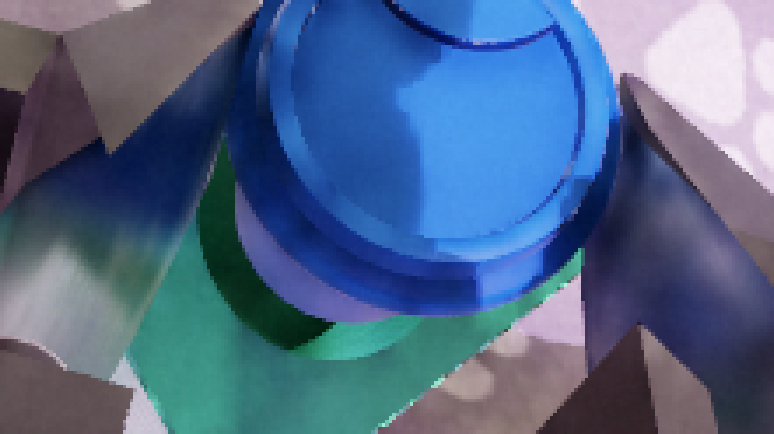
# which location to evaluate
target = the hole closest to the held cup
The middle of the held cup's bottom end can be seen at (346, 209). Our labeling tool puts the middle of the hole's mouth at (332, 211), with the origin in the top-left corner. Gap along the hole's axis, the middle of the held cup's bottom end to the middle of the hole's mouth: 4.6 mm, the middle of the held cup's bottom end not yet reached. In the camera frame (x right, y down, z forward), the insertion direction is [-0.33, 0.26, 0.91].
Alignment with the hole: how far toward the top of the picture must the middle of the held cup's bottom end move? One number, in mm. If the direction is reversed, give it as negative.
0.1
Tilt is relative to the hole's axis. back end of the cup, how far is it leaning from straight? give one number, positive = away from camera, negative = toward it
-8°
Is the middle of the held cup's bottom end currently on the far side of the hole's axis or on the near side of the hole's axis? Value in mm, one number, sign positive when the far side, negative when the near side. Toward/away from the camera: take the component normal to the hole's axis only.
-0.1
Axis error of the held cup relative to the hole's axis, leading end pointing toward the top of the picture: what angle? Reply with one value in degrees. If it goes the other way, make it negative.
-12
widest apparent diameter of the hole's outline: 289 px
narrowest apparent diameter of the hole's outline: 261 px
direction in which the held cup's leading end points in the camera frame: [-0.15, 0.44, 0.88]
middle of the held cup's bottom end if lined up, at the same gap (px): (346, 208)
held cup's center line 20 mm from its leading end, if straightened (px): (416, 196)
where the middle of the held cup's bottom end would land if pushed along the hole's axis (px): (332, 211)
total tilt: 15°
